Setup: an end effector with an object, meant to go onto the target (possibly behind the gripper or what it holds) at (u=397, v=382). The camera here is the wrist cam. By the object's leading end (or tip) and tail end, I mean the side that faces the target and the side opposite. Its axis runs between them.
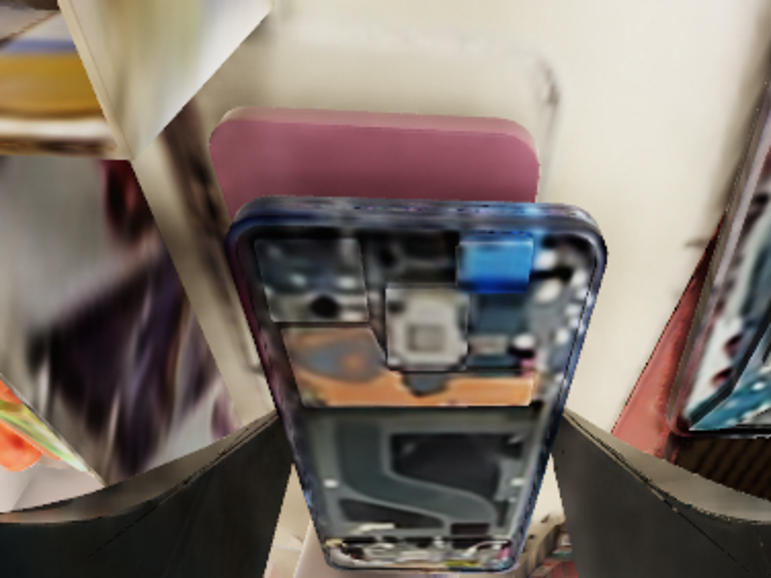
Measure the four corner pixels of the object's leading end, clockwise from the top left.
(224, 192), (609, 197), (513, 553), (331, 555)

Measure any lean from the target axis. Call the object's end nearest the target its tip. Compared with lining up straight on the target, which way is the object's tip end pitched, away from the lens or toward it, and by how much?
Away from the lens, 3°

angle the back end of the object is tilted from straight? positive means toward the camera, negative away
+3°

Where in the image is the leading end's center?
(421, 439)

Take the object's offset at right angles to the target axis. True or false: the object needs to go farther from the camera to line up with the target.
False

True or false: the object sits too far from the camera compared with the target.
True

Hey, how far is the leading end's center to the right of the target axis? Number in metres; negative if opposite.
+0.009

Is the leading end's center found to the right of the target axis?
Yes

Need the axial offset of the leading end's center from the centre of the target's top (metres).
0.015 m

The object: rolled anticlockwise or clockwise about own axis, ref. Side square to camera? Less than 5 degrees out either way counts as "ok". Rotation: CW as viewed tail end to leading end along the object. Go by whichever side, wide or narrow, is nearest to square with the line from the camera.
ok

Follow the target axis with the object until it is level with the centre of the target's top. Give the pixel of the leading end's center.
(425, 398)

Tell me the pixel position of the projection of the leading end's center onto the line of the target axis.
(392, 423)

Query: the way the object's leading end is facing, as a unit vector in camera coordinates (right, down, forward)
[-0.02, -0.70, 0.71]

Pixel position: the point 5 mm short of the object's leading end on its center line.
(421, 453)

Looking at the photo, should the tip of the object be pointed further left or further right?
It should be pointed further right.

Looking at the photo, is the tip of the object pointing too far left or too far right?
It's pointing too far left.

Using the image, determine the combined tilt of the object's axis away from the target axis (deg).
5 degrees
